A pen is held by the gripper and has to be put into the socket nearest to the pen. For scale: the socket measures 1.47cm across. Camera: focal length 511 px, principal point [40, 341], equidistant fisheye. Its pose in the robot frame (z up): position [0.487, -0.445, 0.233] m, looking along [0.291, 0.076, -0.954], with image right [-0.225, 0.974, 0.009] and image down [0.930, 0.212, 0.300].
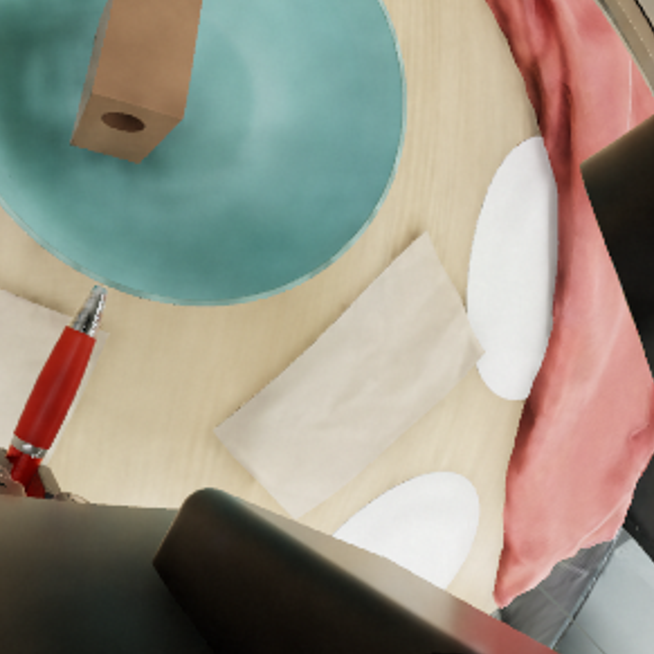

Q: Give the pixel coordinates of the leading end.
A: [101, 286]

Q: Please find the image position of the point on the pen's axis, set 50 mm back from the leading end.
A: [34, 434]

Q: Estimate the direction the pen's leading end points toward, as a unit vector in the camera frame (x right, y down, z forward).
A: [0.41, -0.91, -0.07]

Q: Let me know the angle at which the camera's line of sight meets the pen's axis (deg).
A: 86 deg

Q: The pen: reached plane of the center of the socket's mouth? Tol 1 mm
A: no

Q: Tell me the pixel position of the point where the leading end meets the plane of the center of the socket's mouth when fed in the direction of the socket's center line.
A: [137, 121]

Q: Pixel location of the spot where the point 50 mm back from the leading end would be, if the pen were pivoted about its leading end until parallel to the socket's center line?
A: [64, 445]

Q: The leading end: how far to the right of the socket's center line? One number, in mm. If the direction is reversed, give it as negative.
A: 5

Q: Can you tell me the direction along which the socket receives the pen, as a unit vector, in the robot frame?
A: [-0.97, 0.01, -0.25]

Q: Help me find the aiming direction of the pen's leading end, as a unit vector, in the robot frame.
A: [-0.96, 0.20, -0.20]

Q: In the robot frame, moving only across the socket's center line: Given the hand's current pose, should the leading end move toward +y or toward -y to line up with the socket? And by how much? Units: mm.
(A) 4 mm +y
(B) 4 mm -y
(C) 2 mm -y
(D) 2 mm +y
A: B

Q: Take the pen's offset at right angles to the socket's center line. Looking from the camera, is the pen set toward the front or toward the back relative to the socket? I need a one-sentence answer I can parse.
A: It is set toward the front.

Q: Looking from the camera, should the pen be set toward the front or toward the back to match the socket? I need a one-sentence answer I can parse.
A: It should be set toward the back.

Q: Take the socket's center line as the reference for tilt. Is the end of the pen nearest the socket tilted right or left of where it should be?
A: right

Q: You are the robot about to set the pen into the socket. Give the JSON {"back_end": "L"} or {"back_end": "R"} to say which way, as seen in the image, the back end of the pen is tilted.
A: {"back_end": "L"}
